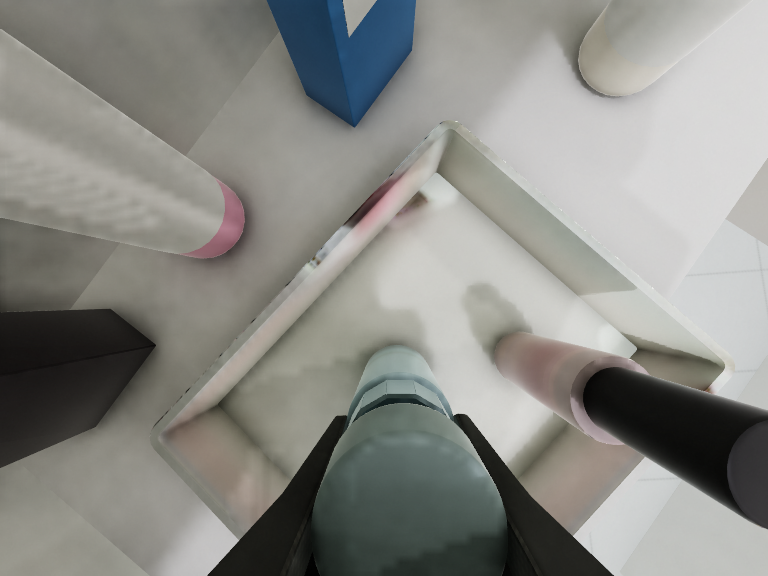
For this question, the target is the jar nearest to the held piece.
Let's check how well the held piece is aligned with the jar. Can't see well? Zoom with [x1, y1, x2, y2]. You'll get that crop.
[230, 266, 540, 576]
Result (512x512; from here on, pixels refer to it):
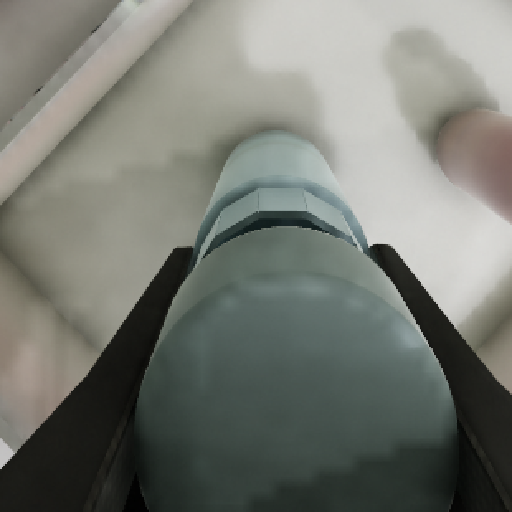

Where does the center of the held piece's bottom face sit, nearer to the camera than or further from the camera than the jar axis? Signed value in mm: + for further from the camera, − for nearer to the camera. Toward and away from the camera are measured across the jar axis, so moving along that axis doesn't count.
+2.4

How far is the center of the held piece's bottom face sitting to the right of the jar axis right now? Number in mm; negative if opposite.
+0.3

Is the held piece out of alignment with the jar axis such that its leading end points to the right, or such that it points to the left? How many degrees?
Left, 1°

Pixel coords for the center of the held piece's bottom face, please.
(287, 351)

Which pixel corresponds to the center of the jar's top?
(283, 307)

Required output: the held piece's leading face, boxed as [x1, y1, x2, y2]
[163, 223, 414, 485]

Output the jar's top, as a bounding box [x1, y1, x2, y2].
[189, 210, 379, 406]

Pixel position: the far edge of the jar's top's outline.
(289, 408)

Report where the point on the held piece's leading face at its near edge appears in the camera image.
(279, 223)

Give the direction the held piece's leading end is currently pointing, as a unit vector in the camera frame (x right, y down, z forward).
[0.03, 0.05, 1.00]

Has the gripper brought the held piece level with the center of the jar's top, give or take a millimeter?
No

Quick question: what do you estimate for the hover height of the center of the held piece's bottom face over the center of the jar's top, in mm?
7.7 mm

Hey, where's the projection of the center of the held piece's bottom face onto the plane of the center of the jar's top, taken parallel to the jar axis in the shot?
(285, 320)

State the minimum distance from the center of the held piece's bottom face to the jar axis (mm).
2.4 mm
